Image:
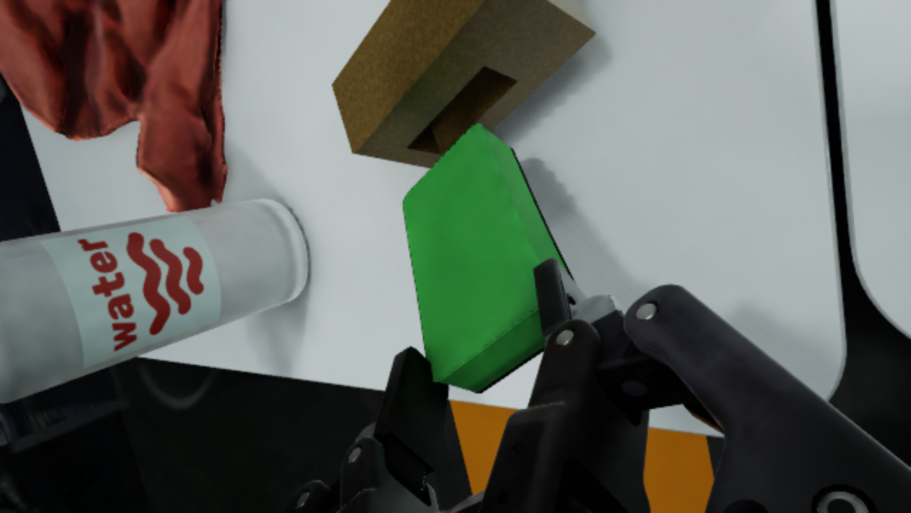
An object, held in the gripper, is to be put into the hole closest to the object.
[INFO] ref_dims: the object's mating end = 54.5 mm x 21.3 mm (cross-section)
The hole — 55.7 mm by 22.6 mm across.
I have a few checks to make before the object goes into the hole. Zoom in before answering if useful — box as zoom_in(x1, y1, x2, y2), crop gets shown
zoom_in(240, 0, 700, 460)
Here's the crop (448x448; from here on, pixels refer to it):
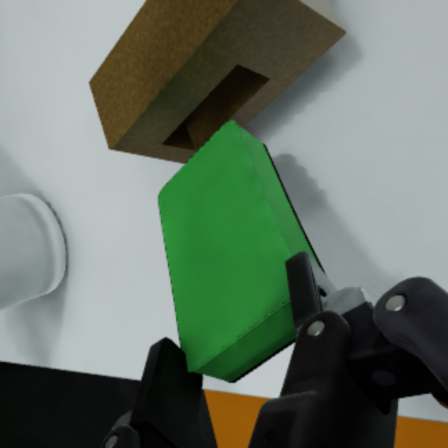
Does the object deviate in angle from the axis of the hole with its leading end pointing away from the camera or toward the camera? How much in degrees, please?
away, 24 degrees
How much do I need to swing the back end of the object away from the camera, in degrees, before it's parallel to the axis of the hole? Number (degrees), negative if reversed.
24
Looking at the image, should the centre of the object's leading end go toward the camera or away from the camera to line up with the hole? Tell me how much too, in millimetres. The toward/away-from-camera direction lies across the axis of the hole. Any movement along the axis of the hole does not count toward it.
toward, 12.4 mm
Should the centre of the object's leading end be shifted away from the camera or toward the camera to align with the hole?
toward
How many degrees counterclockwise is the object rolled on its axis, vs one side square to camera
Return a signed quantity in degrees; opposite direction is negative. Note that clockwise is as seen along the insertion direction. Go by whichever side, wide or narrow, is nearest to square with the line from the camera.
33
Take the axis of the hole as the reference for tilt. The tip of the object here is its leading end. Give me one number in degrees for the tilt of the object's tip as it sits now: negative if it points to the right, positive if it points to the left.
-2°
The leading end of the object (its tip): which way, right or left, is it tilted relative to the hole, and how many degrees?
Right, 2°
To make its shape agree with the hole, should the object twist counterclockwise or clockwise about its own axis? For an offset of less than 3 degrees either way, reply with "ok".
counterclockwise
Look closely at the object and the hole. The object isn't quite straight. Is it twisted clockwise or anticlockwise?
clockwise
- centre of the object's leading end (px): [208, 166]
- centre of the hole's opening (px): [213, 112]
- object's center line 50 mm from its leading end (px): [229, 237]
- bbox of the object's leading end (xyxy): [159, 118, 259, 208]
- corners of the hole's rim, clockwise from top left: [237, 64], [270, 78], [195, 151], [161, 144]
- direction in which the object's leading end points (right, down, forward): [-0.17, -0.70, 0.69]
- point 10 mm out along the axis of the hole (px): [220, 129]
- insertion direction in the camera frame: [-0.32, -0.88, 0.34]
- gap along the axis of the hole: 18.5 mm
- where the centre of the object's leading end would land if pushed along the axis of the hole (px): [196, 136]
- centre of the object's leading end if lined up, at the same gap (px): [226, 144]
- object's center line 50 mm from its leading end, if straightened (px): [243, 259]
